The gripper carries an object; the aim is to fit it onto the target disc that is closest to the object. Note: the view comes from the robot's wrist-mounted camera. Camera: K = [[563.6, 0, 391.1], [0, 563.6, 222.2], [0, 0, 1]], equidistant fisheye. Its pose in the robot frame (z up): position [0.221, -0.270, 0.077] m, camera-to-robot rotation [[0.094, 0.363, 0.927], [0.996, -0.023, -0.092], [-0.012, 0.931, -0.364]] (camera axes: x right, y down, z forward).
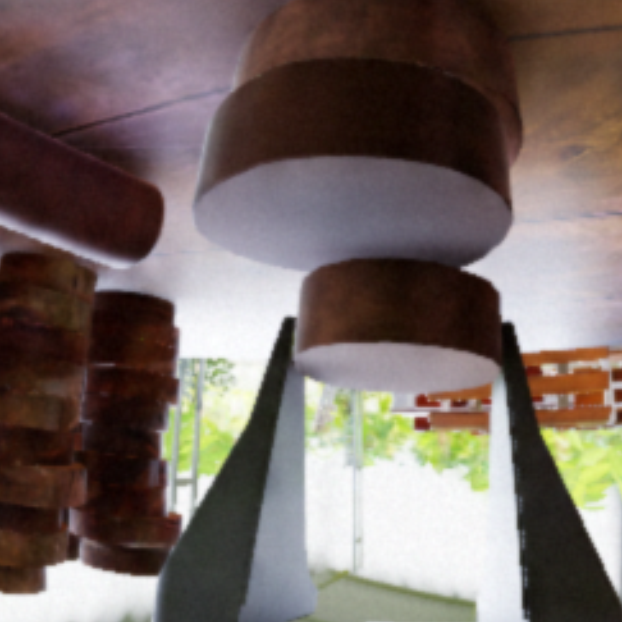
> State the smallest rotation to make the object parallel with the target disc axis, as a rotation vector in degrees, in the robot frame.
[-1, 6, 0]
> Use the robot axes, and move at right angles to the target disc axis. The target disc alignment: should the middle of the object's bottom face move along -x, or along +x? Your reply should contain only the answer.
-x
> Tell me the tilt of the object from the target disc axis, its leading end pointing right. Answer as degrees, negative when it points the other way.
2
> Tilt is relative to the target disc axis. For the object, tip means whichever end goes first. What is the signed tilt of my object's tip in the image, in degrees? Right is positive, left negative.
2°
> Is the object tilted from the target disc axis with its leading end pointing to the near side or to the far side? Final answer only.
far side
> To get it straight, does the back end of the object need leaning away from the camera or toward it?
Away from the camera
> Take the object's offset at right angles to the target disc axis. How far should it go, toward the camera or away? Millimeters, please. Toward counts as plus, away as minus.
+34.3 mm
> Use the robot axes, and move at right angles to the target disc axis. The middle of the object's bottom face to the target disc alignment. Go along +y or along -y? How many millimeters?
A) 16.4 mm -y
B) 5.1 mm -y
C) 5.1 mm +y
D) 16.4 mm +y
B
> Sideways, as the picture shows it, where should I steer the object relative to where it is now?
Further left
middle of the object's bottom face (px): (398, 301)
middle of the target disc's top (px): (358, 235)
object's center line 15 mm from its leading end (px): (396, 359)
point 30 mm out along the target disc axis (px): (354, 387)
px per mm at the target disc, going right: 5.0
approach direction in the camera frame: [0.01, -0.93, 0.36]
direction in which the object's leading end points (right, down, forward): [0.04, -0.89, 0.46]
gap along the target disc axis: 5.3 mm
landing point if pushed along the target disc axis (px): (398, 281)
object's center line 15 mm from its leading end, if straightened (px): (397, 360)
